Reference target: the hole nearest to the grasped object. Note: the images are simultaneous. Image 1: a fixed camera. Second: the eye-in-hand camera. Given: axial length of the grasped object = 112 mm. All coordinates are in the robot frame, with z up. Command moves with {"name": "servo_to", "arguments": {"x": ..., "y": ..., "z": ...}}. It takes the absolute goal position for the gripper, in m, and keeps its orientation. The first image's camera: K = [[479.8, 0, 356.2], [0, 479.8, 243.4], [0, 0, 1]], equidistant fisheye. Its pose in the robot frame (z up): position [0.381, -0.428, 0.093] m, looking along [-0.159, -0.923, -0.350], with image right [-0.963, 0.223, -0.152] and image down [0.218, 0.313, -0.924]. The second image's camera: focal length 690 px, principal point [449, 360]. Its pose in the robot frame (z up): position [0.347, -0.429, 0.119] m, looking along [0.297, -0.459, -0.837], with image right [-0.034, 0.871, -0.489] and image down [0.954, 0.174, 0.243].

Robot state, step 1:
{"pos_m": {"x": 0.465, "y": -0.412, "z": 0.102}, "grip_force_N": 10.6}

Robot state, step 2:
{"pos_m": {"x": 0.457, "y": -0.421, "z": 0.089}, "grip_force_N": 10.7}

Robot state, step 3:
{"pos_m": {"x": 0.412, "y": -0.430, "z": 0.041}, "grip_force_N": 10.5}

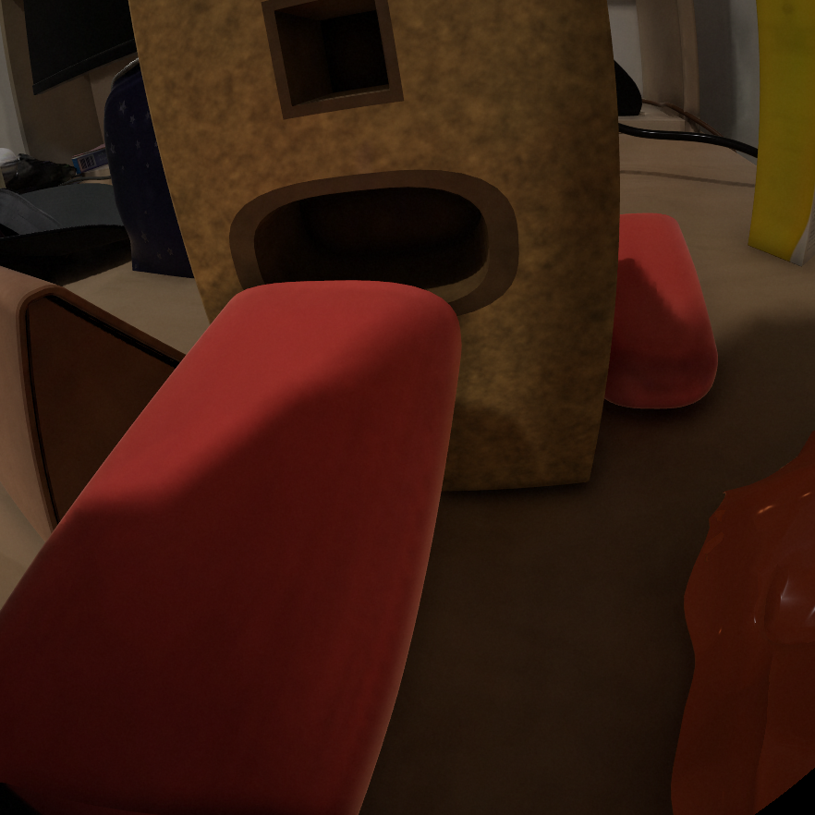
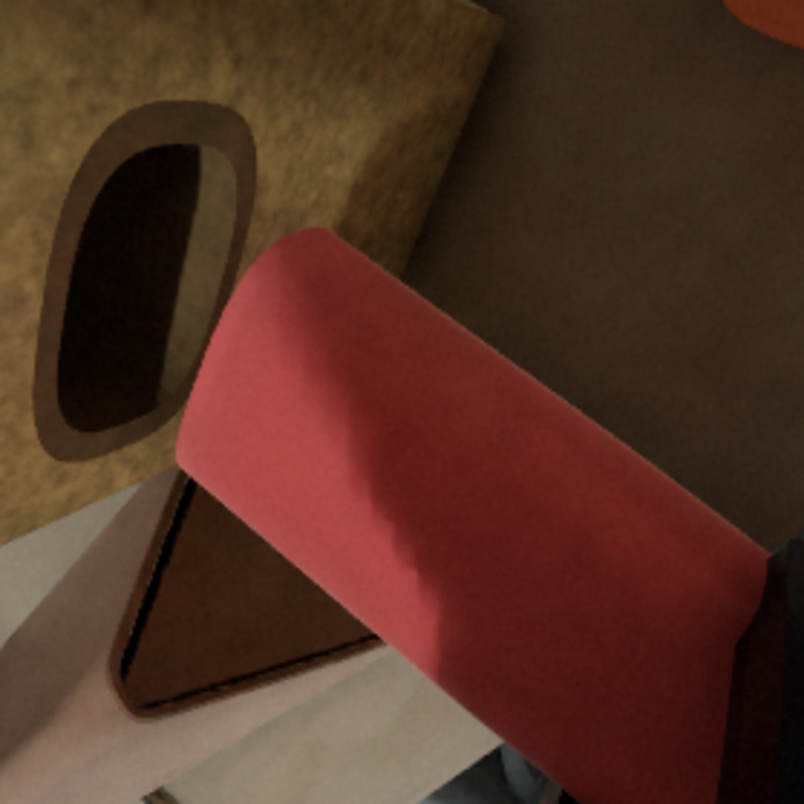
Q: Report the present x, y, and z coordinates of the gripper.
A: {"x": 0.412, "y": -0.430, "z": 0.041}
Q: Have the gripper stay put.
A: {"name": "servo_to", "arguments": {"x": 0.412, "y": -0.430, "z": 0.041}}
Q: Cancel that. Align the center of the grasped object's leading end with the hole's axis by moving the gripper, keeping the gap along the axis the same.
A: {"name": "servo_to", "arguments": {"x": 0.408, "y": -0.428, "z": 0.051}}
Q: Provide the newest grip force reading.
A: 10.5 N
